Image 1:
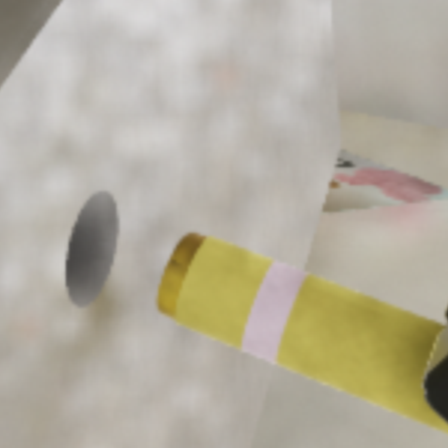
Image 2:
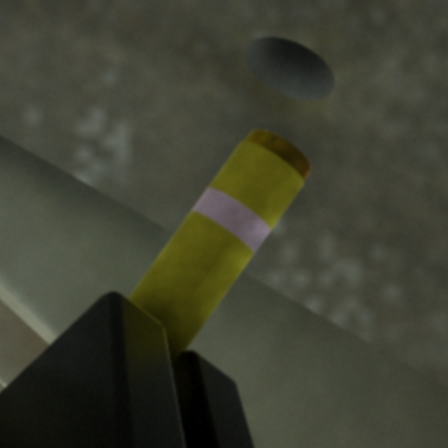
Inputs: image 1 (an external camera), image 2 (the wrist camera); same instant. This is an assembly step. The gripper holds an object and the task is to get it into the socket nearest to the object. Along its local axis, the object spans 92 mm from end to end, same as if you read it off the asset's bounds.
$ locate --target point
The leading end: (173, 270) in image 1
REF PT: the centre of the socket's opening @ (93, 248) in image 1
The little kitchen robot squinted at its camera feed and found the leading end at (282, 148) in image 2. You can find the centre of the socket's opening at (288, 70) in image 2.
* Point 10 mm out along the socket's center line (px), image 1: (209, 267)
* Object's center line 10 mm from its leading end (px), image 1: (279, 312)
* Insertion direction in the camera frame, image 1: [-0.96, -0.09, 0.27]
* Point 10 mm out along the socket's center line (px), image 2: (244, 150)
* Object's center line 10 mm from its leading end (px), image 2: (228, 223)
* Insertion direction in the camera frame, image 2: [0.50, -0.83, 0.24]
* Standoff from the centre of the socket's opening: 4 mm
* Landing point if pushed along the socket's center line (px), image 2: (300, 115)
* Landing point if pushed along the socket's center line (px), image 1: (126, 262)
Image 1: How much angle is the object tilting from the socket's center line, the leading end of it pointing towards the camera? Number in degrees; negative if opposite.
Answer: 5.6
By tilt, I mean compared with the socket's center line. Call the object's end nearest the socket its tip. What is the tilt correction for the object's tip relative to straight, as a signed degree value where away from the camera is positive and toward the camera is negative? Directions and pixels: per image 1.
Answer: +5.6°
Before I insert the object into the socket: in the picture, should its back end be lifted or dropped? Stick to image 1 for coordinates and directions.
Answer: Lifted
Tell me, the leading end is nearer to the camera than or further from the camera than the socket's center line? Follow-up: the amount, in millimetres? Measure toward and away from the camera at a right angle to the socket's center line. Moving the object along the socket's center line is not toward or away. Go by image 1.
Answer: 8 mm further
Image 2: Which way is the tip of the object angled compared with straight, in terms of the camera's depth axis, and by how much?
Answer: Toward the camera, 10.6°
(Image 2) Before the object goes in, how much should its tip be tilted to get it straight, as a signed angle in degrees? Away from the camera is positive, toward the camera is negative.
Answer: +10.6°
